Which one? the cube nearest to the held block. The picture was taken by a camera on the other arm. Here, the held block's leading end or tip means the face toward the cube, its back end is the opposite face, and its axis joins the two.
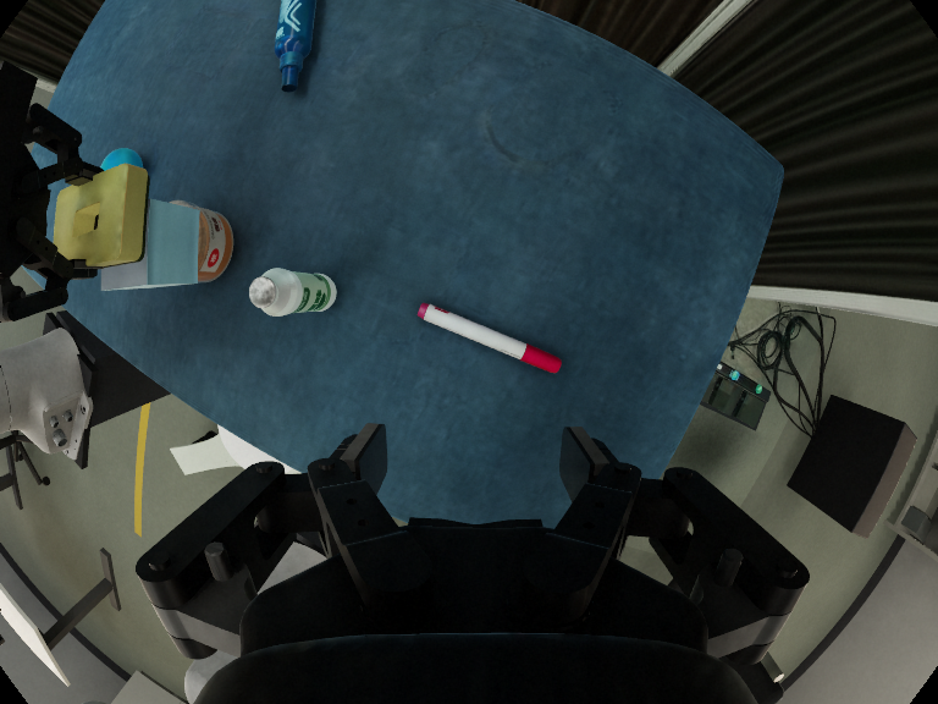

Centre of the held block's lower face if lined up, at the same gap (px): [108, 245]
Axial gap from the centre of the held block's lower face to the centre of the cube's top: 17.0 mm
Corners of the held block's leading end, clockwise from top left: [79, 197], [152, 171], [145, 261], [74, 273]
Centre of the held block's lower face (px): [107, 226]
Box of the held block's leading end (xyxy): [74, 171, 152, 273]
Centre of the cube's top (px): [122, 246]
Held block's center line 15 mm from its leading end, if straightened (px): [94, 224]

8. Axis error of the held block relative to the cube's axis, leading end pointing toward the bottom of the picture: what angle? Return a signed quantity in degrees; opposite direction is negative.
0

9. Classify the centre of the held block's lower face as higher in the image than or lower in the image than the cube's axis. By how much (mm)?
15.5 mm higher
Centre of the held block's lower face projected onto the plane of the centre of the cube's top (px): [122, 227]
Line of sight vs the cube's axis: 52 degrees

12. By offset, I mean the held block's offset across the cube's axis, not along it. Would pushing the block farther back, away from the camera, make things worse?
Yes
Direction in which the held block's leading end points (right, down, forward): [0.01, -0.16, 0.99]
